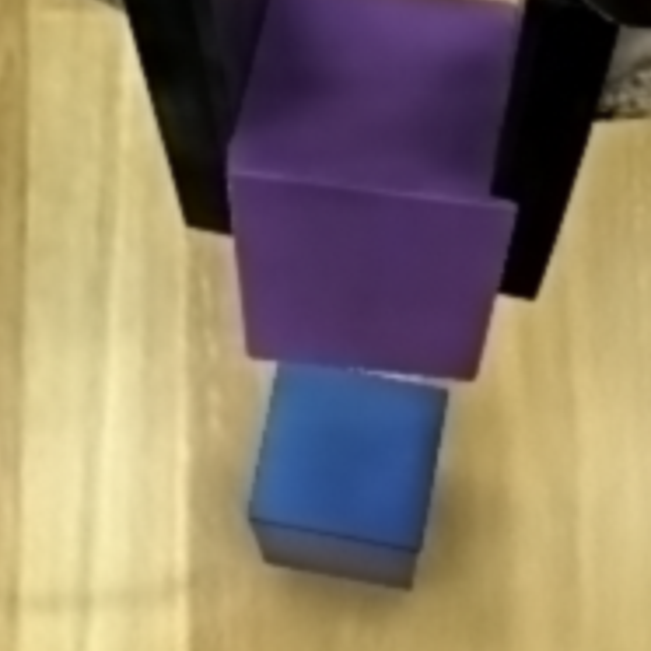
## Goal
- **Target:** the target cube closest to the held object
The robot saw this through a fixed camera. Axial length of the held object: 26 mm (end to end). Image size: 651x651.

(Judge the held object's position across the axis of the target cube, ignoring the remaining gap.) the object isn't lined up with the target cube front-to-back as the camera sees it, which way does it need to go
forward, toward the camera
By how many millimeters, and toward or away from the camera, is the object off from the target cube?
8 mm away from the camera.
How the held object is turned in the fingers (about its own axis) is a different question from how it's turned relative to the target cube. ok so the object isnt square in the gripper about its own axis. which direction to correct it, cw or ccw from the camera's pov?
cw
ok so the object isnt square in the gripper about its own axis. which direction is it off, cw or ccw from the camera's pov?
ccw
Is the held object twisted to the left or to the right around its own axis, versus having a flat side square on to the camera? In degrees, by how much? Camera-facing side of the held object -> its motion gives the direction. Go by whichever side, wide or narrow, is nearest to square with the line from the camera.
0°
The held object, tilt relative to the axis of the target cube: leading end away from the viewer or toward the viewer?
toward
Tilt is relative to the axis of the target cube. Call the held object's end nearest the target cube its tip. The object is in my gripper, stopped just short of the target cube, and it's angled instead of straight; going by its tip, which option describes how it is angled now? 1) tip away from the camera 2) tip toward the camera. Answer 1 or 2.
2
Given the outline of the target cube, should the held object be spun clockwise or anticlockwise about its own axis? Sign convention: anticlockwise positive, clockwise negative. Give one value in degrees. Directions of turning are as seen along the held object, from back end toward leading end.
-7
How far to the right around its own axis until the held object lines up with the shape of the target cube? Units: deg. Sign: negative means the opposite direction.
-7
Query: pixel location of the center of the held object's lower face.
x=368, y=279
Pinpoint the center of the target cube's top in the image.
x=349, y=452
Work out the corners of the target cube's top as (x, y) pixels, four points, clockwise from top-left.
x=278, y=351, x=451, y=387, x=421, y=553, x=244, y=519
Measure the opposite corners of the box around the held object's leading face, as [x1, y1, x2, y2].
[245, 179, 479, 384]
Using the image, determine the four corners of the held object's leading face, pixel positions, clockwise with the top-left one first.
x=265, y=179, x=479, y=206, x=476, y=384, x=245, y=361
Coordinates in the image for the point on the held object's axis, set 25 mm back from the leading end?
x=381, y=84
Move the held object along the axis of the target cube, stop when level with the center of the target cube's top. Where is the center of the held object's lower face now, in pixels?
x=366, y=398
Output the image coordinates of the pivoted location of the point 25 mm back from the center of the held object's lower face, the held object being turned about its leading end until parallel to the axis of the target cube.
x=370, y=131
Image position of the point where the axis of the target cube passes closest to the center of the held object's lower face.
x=346, y=347
